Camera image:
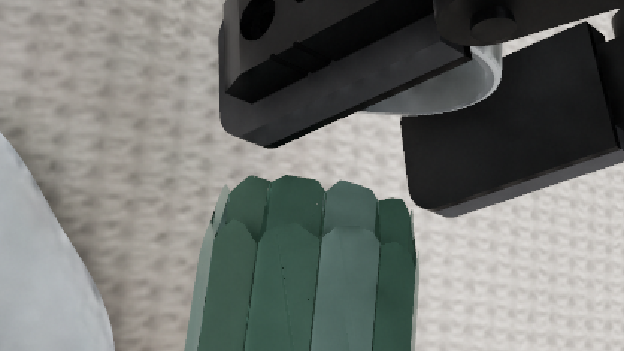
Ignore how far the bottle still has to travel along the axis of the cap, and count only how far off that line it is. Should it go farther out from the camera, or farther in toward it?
Farther in toward the camera, 2 mm.
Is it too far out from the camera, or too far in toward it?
Too far out from the camera, 2 mm.
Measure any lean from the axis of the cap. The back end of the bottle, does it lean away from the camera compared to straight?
No
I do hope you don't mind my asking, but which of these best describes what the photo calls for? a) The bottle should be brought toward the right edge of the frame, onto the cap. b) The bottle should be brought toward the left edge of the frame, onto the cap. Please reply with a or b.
a
